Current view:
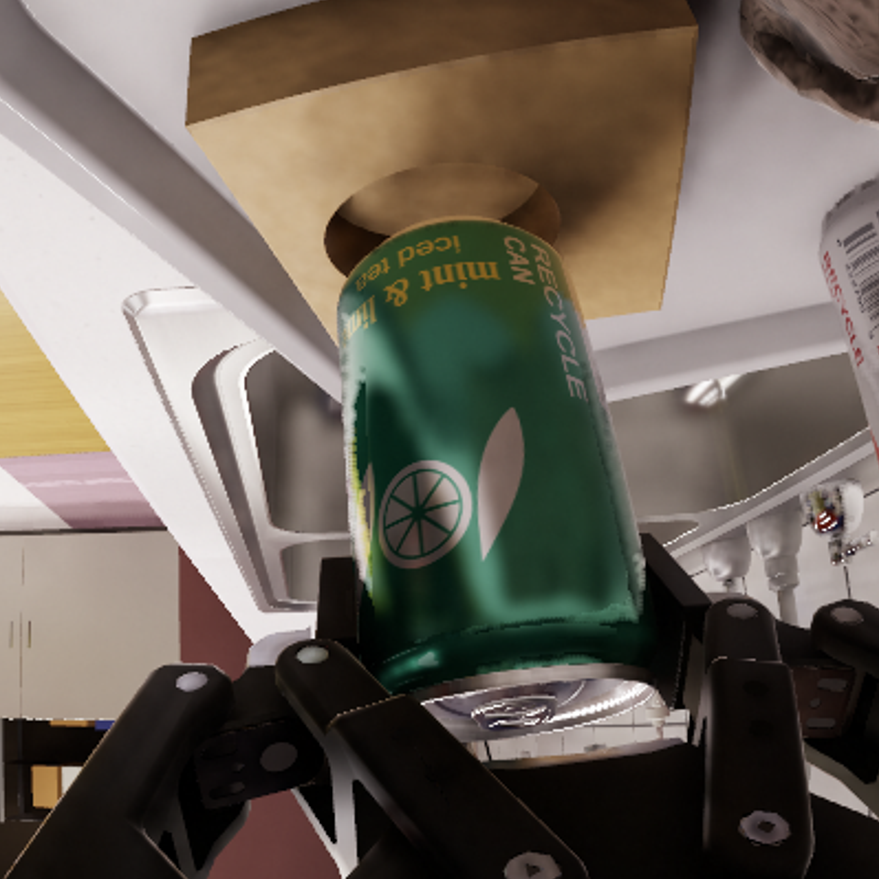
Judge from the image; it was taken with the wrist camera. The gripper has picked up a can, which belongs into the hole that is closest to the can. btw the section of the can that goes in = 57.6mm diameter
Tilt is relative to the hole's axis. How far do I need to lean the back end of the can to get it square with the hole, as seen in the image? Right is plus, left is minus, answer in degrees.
-2°
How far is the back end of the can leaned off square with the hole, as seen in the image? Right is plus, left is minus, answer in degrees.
2°
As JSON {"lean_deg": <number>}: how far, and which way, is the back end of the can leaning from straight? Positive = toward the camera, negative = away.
{"lean_deg": 11}
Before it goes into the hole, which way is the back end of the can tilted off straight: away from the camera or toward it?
The back end is tilted 11° toward the camera.
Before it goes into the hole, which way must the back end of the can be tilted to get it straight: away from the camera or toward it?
The back end must be tilted 11° away from the camera.
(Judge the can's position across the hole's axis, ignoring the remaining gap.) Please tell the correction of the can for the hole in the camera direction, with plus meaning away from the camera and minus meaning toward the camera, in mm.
-2.9 mm
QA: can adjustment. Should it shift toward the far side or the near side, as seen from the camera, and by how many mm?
Near side, 2.9 mm
